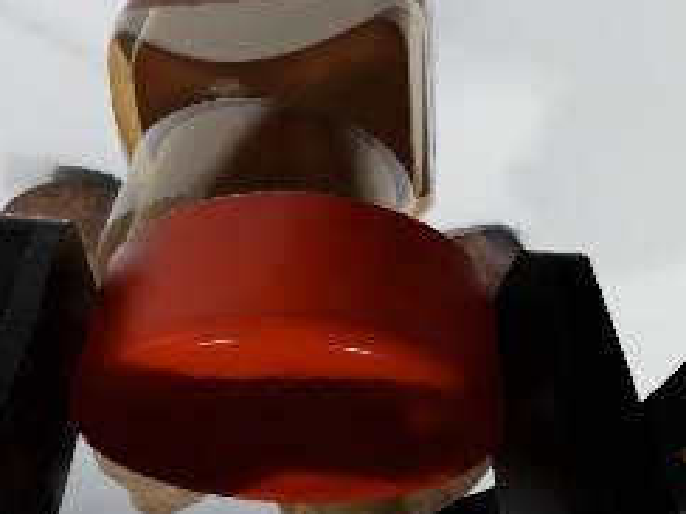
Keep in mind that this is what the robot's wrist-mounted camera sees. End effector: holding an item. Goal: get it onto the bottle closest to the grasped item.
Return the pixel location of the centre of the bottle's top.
(256, 294)

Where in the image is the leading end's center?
(301, 313)

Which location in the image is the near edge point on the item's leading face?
(327, 190)

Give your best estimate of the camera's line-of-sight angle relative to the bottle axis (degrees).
60.2

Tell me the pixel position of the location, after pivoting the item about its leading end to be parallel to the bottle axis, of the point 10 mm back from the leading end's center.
(290, 396)

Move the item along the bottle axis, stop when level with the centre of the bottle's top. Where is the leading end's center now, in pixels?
(304, 292)

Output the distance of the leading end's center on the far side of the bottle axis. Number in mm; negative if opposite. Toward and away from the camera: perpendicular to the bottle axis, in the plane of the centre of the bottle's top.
-2.1

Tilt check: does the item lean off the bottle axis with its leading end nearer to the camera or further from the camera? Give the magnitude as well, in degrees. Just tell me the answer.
1.4° further

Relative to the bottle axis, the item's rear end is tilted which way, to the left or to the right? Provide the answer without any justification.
Right

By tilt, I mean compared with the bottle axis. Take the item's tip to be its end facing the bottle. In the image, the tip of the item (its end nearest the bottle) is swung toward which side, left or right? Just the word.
left
